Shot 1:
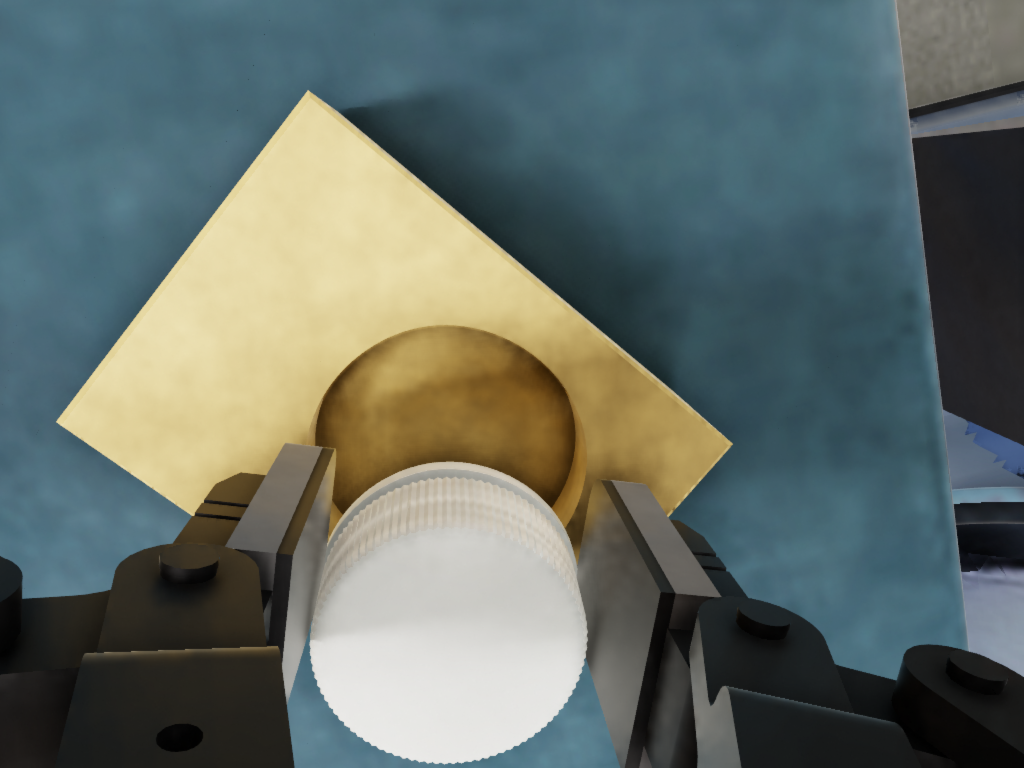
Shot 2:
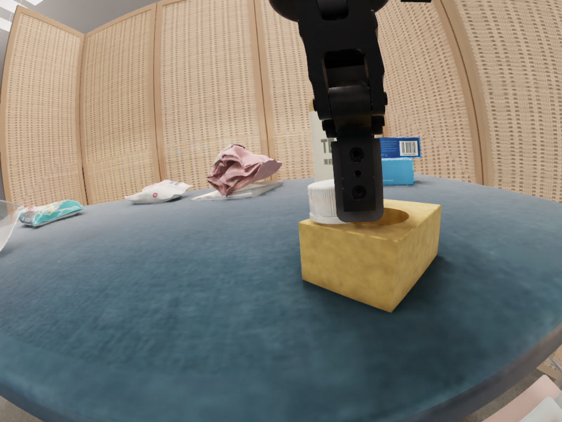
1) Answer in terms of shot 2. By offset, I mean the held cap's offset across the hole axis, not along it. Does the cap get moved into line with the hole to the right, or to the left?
right
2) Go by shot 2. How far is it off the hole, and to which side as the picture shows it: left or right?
17 mm to the left
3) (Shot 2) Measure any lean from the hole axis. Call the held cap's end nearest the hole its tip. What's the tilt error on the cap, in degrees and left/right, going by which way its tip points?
4° right
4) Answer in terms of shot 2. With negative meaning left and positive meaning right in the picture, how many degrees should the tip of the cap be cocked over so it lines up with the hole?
-4°
